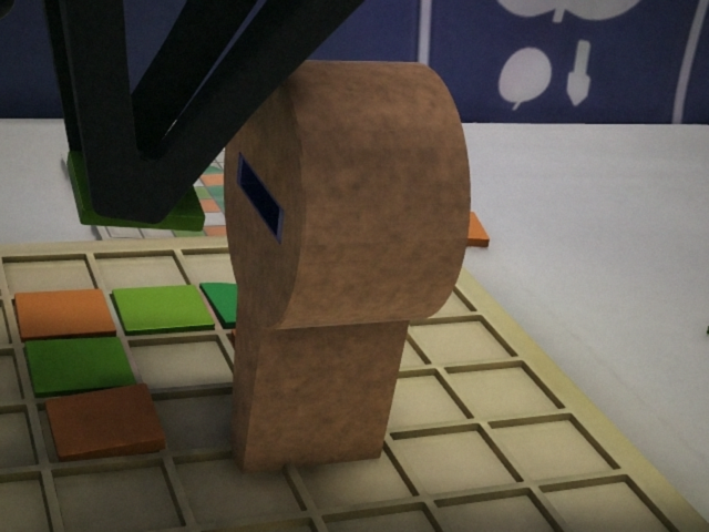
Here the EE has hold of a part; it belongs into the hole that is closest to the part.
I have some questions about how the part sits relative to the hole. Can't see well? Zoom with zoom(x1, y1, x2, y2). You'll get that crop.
zoom(10, 50, 350, 390)
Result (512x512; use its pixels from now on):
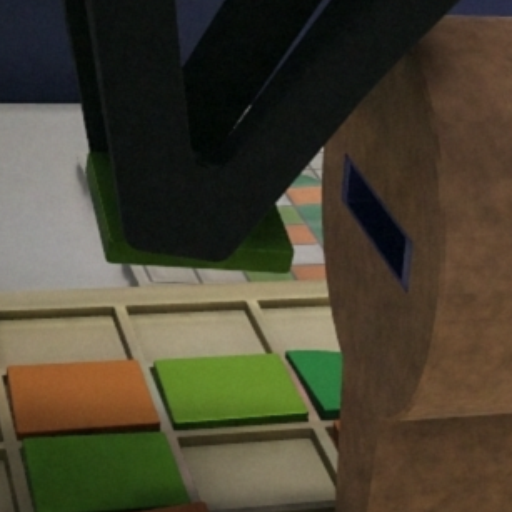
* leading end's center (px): [275, 217]
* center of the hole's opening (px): [374, 219]
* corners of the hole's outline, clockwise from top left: [350, 163], [406, 238], [401, 281], [346, 202]
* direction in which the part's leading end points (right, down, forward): [0.91, 0.06, 0.40]
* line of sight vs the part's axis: 74 deg
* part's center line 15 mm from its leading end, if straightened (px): [173, 219]
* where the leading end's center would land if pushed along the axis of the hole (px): [369, 214]
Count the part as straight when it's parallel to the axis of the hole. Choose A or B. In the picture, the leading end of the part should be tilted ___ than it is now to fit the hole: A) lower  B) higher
B
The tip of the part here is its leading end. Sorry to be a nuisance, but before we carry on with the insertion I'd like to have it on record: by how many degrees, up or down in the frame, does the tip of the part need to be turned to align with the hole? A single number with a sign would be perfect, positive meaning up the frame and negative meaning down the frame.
+6°
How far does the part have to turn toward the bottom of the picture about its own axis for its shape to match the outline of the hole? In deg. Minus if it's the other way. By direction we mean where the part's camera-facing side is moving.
-7
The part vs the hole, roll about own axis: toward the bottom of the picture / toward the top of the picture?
down
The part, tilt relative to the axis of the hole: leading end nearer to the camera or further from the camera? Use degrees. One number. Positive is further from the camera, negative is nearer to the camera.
2
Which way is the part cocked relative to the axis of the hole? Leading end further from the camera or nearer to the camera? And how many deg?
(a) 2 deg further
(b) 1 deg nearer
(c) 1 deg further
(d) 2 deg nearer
a
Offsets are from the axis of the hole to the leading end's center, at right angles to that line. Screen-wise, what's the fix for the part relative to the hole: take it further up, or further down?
Take it further down on the screen.
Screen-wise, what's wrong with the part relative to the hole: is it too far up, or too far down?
It's too far up on the screen.
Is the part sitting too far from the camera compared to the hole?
Yes
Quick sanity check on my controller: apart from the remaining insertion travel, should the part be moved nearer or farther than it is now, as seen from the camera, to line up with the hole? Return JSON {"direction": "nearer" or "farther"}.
{"direction": "nearer"}
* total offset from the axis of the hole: 3 mm
